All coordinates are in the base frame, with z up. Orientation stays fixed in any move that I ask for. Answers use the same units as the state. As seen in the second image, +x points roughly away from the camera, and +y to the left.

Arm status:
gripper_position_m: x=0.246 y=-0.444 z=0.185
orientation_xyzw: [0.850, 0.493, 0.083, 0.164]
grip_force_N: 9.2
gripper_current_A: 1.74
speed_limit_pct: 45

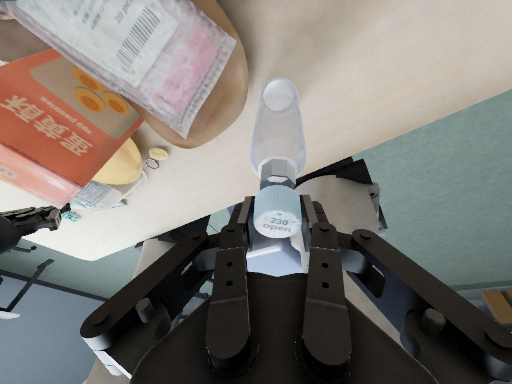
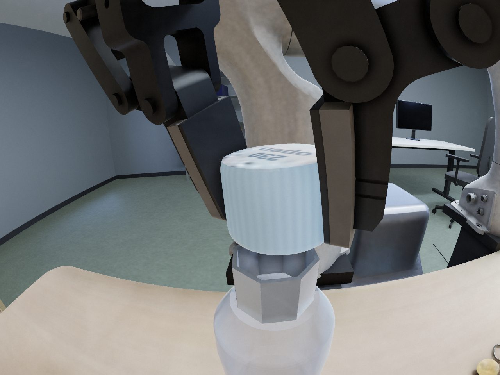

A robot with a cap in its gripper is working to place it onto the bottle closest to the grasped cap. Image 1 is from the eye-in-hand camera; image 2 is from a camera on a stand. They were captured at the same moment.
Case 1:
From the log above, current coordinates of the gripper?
x=0.246 y=-0.444 z=0.185

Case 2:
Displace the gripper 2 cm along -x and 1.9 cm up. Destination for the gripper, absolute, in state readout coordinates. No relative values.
x=0.226 y=-0.444 z=0.204

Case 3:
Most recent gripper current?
1.74 A

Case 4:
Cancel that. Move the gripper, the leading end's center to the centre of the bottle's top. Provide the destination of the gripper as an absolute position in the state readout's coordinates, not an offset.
x=0.242 y=-0.441 z=0.176
